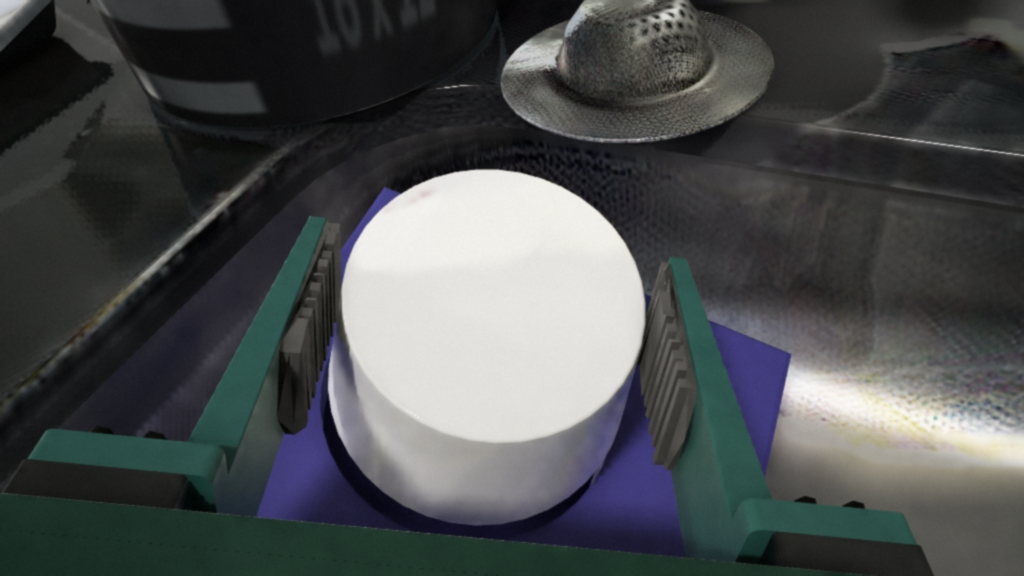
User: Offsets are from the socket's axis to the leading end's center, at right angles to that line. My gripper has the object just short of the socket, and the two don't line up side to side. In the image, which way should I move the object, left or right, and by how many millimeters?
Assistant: Left, 1.0 mm

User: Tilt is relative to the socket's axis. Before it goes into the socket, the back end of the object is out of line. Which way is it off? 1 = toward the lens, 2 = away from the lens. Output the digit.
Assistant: 1
